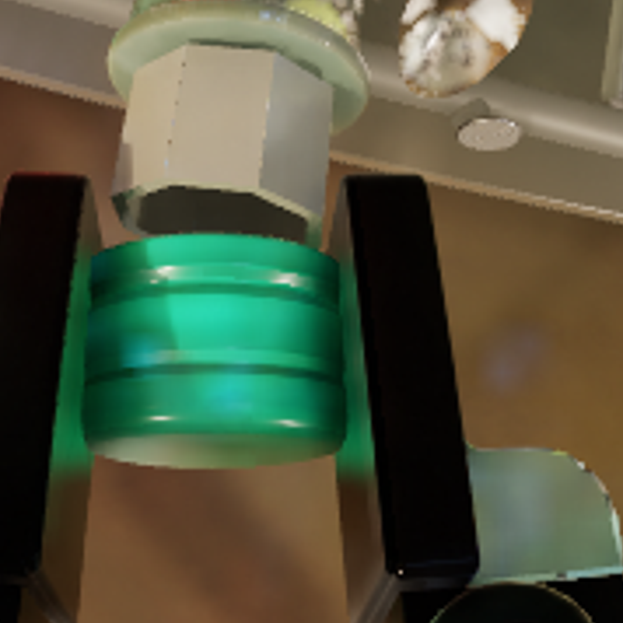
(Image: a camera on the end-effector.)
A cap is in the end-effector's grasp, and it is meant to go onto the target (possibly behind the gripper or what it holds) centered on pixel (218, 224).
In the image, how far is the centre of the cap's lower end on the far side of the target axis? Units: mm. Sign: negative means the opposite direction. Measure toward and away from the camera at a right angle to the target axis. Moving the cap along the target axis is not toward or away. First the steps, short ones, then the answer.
Leading end at (212, 280), target at (218, 224)
Gap along the axis ≈ 3.7 mm
Pushed straight on, it lands at (217, 243)
Its miss has a component of 19.5 px further from the camera
Scale that way ≈ 3.68 px/mm
Offset = 19.5 / 3.68 = 5.3 mm
Final answer: 5.3
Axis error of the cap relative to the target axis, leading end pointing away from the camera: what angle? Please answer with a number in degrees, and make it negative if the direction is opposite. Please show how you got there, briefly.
If it were straight, the cap would be seen about 72° from end-on
It's seen about 71° from end-on
Its tail end leans 72 - 71 = 1° nearer to the camera, so its leading end points further from the camera
Final answer: 1
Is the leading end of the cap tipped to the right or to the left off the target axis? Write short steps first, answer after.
Leading end at (212, 280)
10 mm back along its center line: (213, 381)
If it were straight, that would be at (199, 381)
The difference has a component of 14.1 px to the right
At about 10.99 px/mm, that's 14.1 / 10.99 = 1.3 mm
Its tail end leans asin(1.3 / 10) = 7° that way, so its leading end points to the left
Final answer: left
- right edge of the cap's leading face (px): (345, 280)
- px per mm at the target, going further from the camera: 3.9
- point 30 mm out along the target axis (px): (175, 553)
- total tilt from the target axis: 8°
